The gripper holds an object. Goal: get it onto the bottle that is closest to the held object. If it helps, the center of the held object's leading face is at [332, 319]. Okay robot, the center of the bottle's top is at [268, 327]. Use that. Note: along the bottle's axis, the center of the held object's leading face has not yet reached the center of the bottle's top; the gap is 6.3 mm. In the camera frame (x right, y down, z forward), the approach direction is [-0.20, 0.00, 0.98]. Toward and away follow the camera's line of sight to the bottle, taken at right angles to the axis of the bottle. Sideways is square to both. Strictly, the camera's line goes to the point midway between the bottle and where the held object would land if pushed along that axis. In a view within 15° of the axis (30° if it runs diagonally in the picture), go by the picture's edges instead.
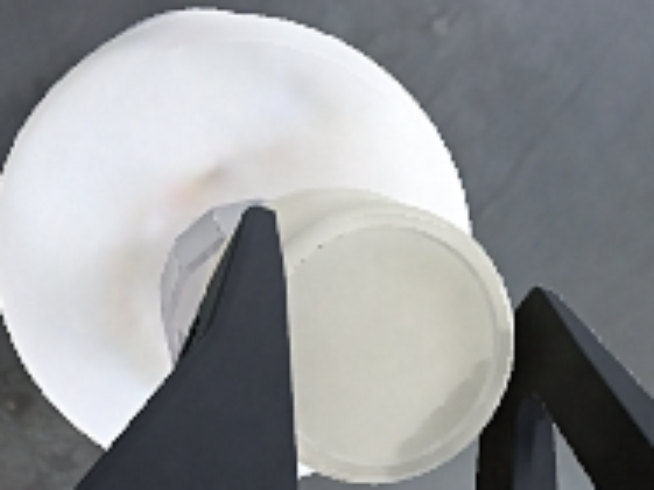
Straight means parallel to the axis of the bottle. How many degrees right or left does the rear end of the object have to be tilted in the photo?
6.9° left.

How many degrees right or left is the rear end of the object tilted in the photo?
6.9° right.

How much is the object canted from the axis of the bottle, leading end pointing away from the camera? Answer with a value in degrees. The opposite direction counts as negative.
6.9

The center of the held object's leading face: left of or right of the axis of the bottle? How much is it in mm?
Right, 9.1 mm

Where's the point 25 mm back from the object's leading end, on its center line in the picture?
[382, 349]

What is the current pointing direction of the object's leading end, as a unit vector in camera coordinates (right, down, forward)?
[-0.26, 0.16, 0.95]

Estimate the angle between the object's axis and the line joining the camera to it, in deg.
16.8 degrees

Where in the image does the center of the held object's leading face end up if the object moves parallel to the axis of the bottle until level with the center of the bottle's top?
[325, 306]

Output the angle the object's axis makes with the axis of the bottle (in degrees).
9.7 degrees

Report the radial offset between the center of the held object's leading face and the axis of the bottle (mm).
9.2 mm
